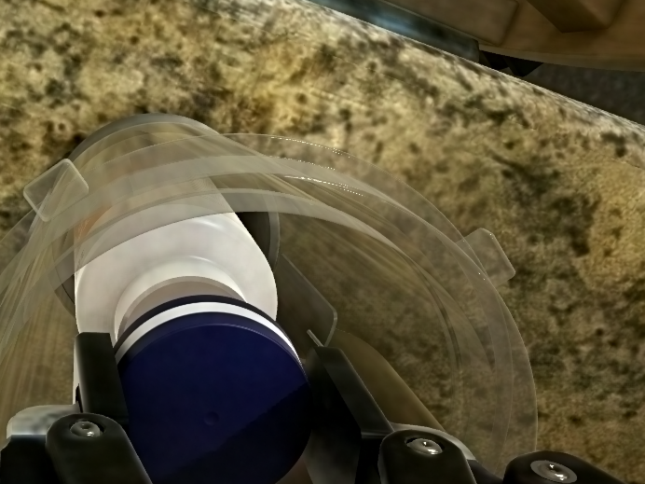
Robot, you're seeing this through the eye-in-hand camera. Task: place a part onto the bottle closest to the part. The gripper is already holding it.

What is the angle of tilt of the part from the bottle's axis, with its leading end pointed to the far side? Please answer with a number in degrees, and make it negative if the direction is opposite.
0
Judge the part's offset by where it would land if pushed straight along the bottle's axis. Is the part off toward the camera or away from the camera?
away from the camera
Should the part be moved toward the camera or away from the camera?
toward the camera
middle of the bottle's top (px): (187, 342)
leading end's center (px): (201, 385)
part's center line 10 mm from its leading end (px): (208, 409)
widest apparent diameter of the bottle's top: 142 px
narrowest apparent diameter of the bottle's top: 129 px
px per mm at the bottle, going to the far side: 4.1
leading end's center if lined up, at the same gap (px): (199, 378)
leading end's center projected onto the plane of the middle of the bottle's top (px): (189, 349)
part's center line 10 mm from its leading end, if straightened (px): (209, 409)
